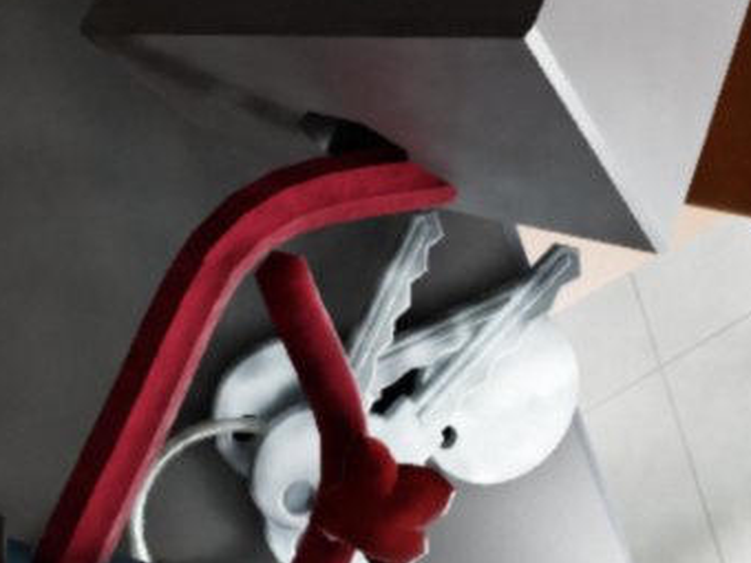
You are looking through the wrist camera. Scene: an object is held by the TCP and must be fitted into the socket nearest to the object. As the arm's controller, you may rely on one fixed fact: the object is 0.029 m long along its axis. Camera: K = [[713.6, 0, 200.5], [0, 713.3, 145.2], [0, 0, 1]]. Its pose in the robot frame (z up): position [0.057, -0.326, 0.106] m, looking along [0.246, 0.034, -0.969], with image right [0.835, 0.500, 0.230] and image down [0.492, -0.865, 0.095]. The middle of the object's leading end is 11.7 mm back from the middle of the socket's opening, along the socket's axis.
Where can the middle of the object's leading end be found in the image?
[221, 233]
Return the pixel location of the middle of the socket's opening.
[353, 144]
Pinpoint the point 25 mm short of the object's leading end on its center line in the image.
[79, 534]
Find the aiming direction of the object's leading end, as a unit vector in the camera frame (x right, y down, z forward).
[0.43, -0.89, 0.14]
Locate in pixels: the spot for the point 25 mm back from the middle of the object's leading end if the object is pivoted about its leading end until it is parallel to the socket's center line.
[70, 544]
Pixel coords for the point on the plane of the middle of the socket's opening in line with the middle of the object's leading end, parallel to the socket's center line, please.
[282, 108]
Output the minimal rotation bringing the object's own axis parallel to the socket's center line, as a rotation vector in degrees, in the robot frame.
[-5, 0, -2]
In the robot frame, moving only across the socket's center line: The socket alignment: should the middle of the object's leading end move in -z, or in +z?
+z
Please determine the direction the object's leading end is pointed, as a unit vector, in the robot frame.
[-0.04, 0.99, -0.12]
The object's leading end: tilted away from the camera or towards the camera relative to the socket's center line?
towards
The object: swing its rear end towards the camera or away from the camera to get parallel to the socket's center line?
towards
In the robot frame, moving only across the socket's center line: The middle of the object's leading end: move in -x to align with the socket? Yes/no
no
